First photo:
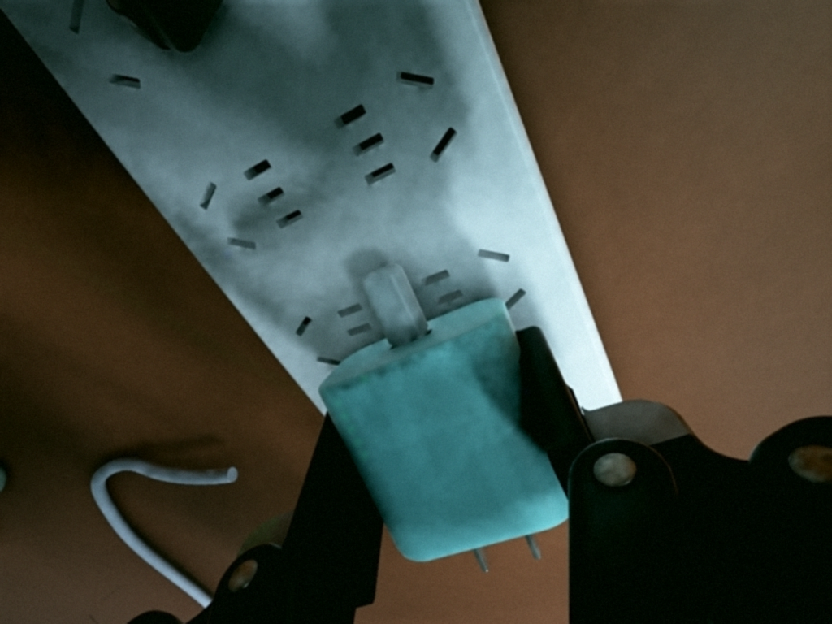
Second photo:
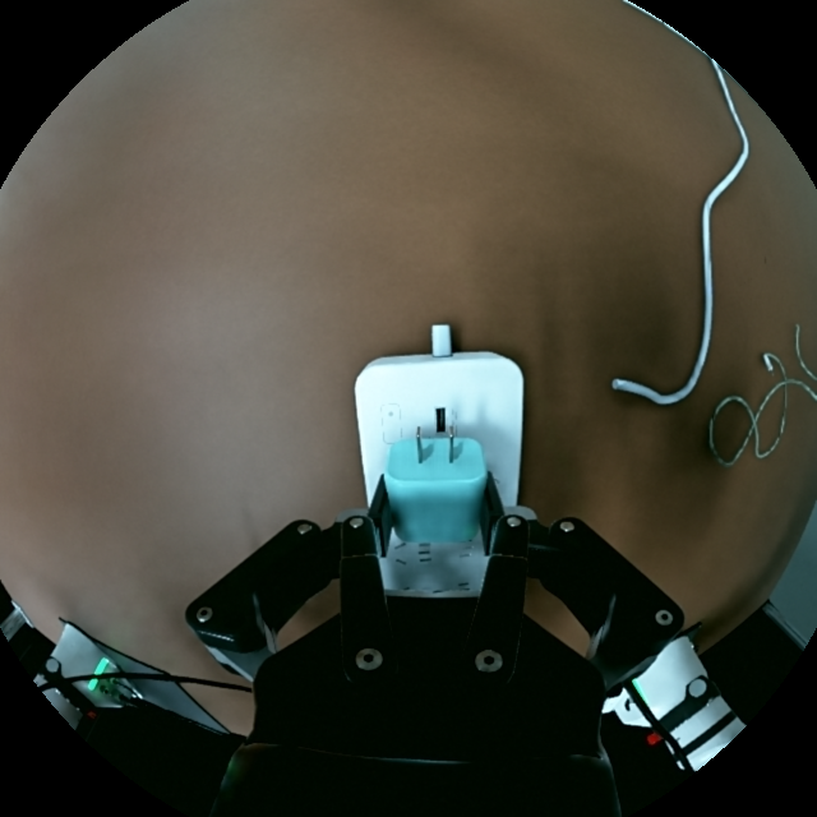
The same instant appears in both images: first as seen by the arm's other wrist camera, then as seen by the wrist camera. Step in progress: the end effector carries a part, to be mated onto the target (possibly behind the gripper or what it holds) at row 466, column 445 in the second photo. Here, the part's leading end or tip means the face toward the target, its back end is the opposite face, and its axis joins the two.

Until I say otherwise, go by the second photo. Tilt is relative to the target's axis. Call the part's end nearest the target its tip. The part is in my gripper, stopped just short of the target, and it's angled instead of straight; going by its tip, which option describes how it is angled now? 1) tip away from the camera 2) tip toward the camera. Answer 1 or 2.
2
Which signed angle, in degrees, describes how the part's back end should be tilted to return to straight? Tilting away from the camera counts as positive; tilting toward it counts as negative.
-17°
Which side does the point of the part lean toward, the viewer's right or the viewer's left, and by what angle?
The viewer's right, 12°
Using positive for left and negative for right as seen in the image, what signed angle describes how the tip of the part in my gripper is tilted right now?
-12°
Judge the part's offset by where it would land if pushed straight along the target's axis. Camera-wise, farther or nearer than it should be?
Nearer
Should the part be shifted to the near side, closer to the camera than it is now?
No
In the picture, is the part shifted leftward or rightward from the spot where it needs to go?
It's shifted leftward.
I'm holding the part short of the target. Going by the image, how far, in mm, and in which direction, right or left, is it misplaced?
5.1 mm, left
